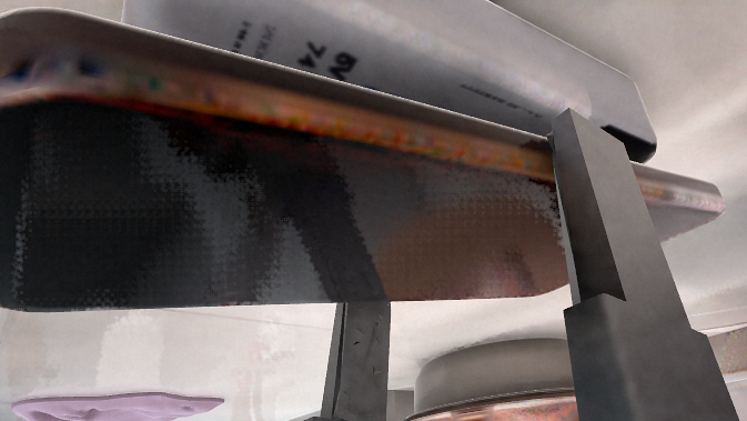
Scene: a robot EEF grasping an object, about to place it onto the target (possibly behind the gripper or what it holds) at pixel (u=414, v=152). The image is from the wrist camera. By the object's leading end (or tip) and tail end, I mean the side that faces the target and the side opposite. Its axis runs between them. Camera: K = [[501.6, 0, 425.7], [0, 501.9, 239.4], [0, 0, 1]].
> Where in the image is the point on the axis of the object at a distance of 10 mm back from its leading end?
(437, 255)

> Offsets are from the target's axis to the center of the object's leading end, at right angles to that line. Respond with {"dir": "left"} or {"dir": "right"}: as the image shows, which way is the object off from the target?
{"dir": "right"}

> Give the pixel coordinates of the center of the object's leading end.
(428, 218)

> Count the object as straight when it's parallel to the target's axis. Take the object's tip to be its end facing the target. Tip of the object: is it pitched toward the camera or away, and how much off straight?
Toward, 5°

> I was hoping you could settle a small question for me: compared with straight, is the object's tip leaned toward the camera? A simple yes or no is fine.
Yes

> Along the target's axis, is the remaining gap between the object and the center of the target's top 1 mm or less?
No

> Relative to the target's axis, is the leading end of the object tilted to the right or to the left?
Left

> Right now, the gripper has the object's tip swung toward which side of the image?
Left

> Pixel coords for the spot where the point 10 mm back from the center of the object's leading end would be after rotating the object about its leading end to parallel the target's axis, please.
(433, 255)

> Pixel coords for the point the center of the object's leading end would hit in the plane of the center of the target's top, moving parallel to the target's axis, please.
(418, 135)

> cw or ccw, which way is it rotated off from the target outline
cw

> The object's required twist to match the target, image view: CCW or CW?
CCW

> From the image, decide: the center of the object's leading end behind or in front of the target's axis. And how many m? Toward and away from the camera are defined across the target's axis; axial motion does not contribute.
0.008 m in front

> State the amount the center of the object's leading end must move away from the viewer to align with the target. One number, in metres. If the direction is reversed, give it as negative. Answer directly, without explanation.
0.008

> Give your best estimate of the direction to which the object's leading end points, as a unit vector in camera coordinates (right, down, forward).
[-0.21, -0.91, 0.35]

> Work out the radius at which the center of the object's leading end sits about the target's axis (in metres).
0.008
